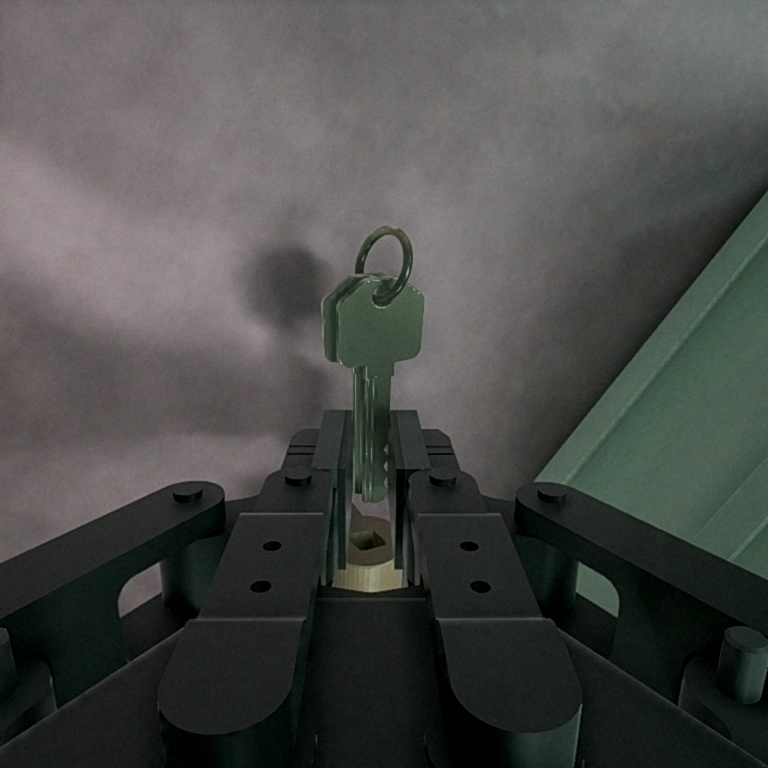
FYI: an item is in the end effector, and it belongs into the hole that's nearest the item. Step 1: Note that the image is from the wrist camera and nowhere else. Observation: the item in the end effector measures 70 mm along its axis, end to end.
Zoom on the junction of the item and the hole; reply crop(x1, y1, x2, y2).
crop(270, 360, 480, 570)
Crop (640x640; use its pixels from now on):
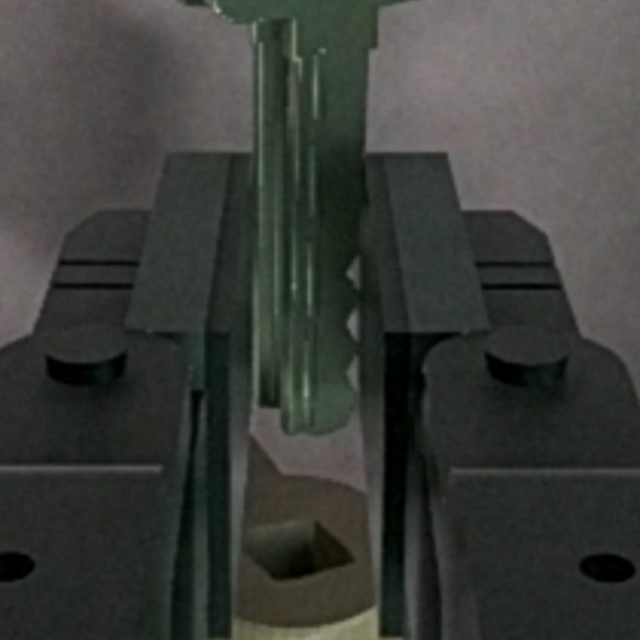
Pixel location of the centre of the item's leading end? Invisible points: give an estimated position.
(300, 418)
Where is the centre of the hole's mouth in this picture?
(293, 547)
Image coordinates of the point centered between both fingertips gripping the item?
(306, 300)
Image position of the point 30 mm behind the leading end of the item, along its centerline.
(306, 112)
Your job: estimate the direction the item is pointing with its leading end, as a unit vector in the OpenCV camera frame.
[-0.03, 0.88, 0.47]
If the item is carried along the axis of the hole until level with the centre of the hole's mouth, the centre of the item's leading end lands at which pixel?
(297, 482)
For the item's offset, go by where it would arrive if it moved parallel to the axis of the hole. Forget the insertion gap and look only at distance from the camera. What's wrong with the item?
Too far from the camera.
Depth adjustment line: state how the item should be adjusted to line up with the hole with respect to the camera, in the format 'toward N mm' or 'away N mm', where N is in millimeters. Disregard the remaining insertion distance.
toward 8.4 mm
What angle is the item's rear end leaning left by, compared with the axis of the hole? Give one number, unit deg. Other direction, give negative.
1
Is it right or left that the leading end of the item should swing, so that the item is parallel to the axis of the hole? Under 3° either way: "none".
none
